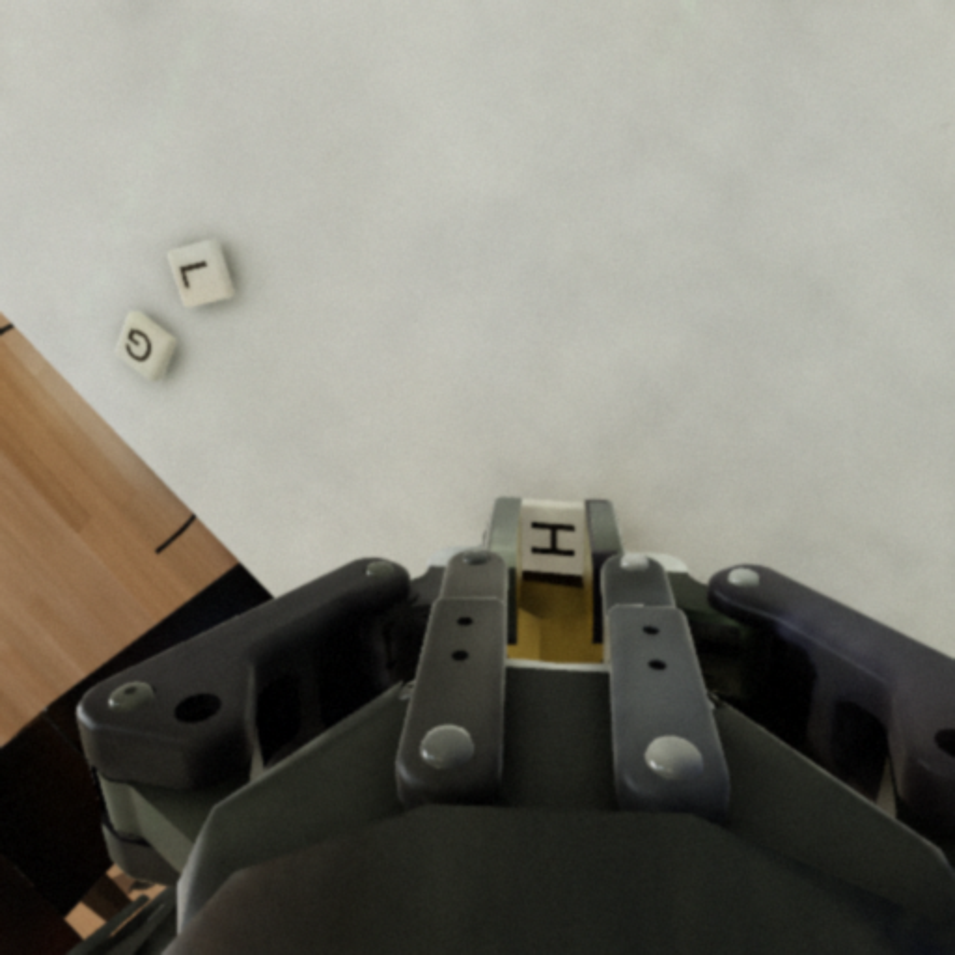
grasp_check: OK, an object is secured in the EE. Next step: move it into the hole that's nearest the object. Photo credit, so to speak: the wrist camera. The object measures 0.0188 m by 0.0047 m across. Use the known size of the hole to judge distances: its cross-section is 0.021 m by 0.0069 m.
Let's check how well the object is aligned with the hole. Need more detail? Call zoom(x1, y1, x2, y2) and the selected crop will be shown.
zoom(450, 450, 640, 640)
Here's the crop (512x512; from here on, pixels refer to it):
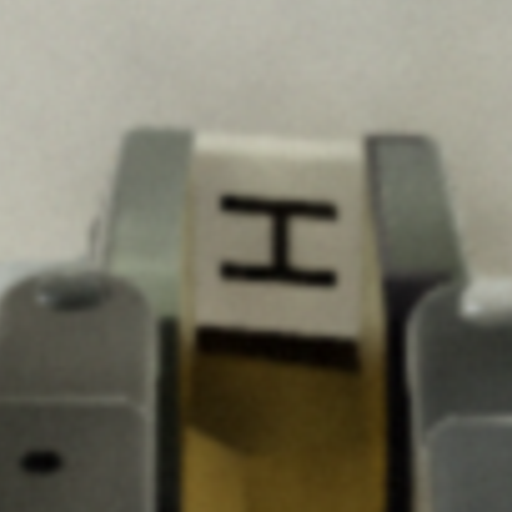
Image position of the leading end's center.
(284, 324)
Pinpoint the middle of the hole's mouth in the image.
(290, 344)
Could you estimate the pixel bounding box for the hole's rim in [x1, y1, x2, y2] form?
[175, 313, 405, 376]
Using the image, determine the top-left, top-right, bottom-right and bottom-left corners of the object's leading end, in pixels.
(193, 305), (383, 321), (378, 344), (184, 327)
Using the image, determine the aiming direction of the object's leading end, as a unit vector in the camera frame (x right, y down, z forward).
[0.03, 0.94, 0.34]
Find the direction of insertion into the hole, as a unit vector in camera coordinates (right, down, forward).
[0.01, 0.93, 0.36]
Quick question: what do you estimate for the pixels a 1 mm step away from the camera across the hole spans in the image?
5.1
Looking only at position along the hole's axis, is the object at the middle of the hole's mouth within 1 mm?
yes
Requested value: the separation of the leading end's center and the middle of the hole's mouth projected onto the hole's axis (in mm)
0
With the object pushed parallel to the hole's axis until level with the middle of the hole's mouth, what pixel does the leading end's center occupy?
(284, 328)
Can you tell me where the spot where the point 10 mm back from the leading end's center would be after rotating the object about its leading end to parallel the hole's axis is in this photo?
(287, 231)
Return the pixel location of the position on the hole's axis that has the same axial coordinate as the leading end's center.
(290, 339)
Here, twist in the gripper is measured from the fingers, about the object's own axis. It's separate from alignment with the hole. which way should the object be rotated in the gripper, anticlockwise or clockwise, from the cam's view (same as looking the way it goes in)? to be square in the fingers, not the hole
anticlockwise
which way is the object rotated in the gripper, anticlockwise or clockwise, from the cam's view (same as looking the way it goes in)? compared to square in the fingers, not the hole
clockwise
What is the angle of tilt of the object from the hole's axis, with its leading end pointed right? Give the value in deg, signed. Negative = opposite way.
1
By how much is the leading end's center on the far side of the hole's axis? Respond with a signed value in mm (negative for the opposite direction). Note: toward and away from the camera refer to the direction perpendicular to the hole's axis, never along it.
3
